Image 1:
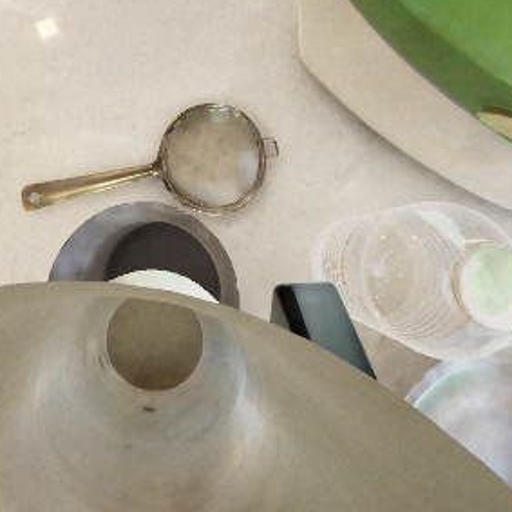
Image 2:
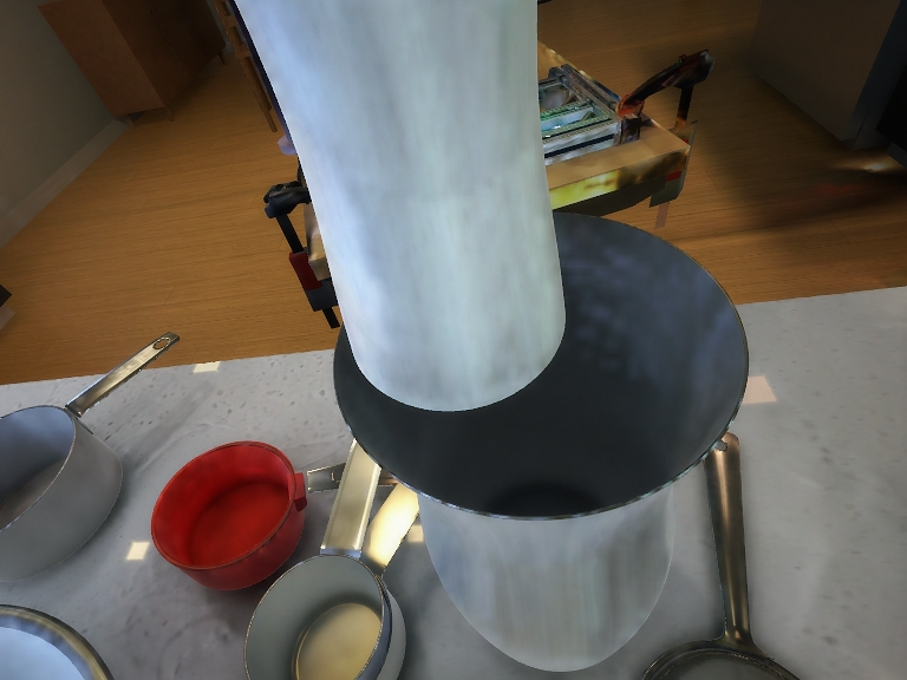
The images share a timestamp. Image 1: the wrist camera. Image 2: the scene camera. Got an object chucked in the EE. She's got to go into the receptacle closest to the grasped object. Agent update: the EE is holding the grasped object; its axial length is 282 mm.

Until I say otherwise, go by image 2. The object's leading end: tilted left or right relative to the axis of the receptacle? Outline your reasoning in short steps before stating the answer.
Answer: Leading end at (456, 321)
30 mm back along its center line: (431, 198)
If it were straight, that would be at (424, 188)
The difference has a component of 6.0 px right
At about 6.49 px/mm, that's 6.0 / 6.49 = 0.9 mm
Its rear end leans asin(0.9 / 30) = 2° that way, so its leading end points left
Answer: Left
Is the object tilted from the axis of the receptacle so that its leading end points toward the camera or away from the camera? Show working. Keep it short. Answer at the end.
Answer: If it were straight, the object would be seen about 45° from end-on
It's seen about 39° from end-on
Its rear end leans 45 - 39 = 6° toward the camera, so its leading end points away from the camera
Answer: Away
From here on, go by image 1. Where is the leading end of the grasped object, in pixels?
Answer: (156, 332)
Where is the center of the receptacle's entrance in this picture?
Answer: (141, 301)
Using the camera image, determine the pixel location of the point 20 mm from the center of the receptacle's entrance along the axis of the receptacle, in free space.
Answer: (136, 306)
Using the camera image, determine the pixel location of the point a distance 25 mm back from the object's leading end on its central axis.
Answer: (156, 336)
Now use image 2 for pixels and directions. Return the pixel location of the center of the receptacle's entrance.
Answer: (522, 326)
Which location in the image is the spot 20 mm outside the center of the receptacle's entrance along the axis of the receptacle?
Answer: (514, 247)
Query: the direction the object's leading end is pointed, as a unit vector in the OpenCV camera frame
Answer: [0.13, 0.59, 0.79]
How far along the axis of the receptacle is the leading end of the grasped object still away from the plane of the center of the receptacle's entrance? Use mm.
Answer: 3.8 mm
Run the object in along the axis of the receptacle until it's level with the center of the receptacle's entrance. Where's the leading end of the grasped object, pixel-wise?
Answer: (460, 334)
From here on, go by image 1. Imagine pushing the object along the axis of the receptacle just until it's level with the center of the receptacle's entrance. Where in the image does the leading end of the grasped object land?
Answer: (156, 331)
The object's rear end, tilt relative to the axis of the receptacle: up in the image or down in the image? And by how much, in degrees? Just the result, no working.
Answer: 4° up
